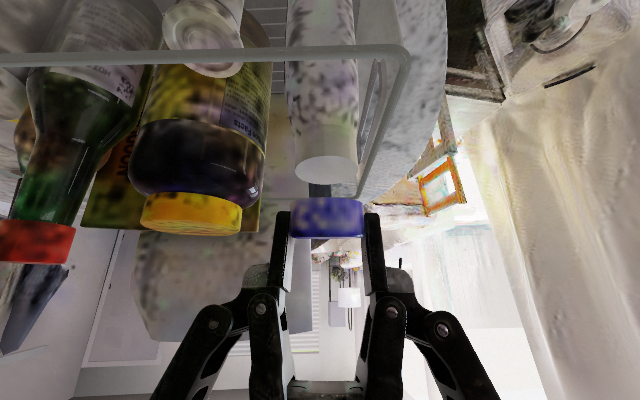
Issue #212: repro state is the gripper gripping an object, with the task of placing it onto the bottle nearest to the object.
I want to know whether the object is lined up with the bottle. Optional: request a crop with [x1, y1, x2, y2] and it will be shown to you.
[250, 100, 400, 250]
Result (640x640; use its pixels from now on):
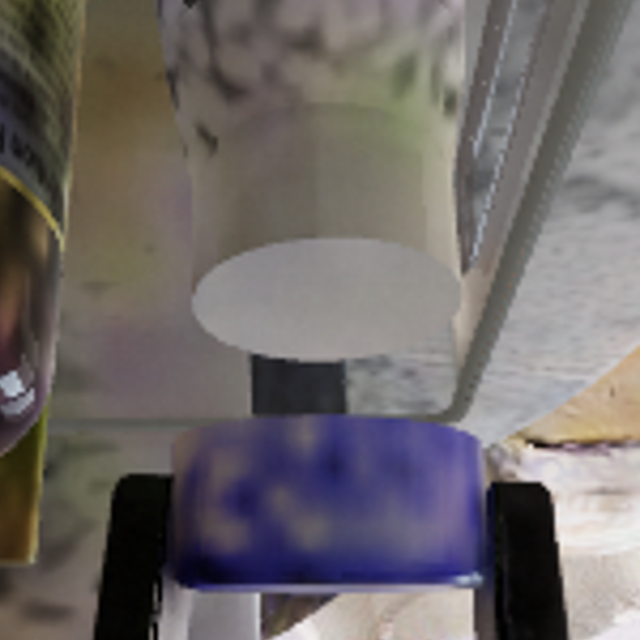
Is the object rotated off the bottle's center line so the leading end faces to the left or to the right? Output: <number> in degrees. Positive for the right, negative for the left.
0.4
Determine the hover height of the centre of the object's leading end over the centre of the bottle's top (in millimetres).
18.7 mm
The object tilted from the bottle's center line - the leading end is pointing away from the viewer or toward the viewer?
Toward
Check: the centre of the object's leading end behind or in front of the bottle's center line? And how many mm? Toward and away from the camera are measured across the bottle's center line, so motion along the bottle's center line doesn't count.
Behind, 0.1 mm
